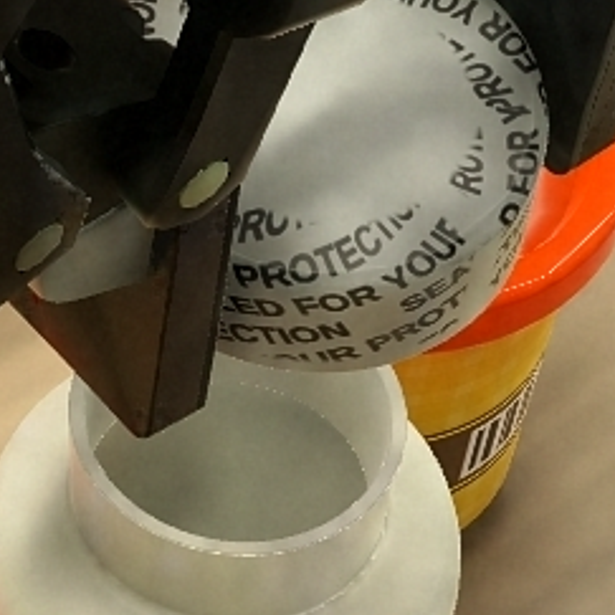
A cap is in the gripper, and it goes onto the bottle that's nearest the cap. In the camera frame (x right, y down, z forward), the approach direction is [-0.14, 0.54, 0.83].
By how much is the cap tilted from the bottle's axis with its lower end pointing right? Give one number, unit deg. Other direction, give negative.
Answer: 0
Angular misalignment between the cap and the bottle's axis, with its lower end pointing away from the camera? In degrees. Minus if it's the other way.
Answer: 2
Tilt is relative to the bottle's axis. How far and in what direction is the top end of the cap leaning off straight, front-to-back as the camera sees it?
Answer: 2° toward the camera
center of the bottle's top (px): [238, 414]
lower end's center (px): [309, 204]
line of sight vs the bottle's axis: 35 degrees
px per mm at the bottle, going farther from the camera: 8.8
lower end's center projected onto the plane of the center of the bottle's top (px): [280, 406]
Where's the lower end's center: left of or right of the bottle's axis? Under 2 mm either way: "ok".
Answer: right
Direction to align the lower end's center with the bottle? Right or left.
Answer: left
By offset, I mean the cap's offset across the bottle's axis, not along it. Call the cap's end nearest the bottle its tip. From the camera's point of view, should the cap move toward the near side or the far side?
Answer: Toward the near side.
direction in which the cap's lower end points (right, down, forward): [-0.14, 0.52, 0.84]
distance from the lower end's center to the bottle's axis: 0.0041 m
